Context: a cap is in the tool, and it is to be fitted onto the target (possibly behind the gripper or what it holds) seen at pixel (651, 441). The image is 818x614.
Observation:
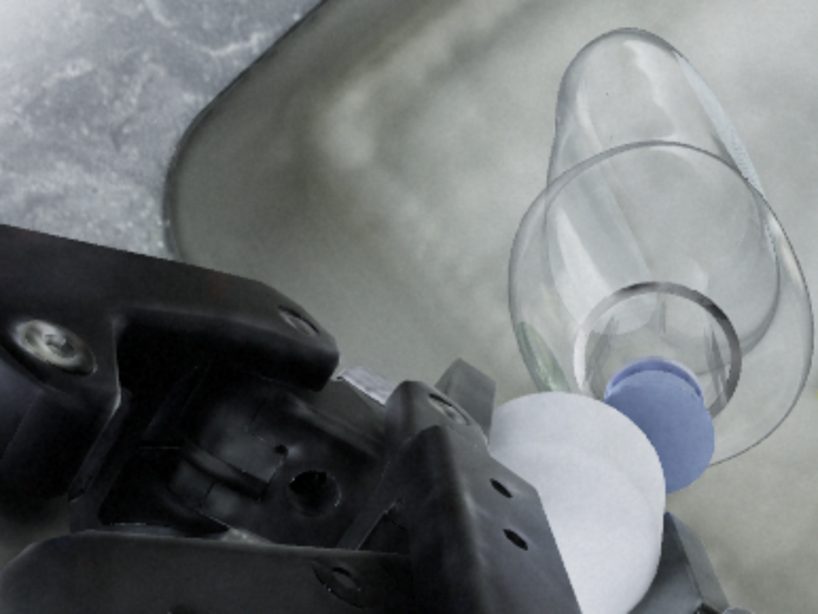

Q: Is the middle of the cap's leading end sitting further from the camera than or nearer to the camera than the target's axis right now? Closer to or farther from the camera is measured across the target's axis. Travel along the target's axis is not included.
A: further
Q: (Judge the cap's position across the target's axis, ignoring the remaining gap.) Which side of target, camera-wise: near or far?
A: Far.
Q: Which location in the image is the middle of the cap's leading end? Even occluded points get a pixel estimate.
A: (559, 489)
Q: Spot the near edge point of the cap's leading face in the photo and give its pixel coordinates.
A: (571, 392)
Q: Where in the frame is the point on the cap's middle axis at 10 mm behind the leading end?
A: (551, 522)
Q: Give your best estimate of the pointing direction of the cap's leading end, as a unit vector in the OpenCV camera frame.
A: [0.06, -0.46, 0.89]
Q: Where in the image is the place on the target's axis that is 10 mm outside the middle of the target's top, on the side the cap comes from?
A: (649, 470)
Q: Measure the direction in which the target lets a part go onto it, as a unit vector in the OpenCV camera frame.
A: [0.06, -0.48, 0.88]
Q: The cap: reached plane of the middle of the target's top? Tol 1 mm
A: no
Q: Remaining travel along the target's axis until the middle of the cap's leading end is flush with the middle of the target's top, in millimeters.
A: 14.9 mm
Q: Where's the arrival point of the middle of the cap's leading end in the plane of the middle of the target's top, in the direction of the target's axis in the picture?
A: (568, 444)
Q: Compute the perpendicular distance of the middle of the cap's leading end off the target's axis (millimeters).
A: 13.5
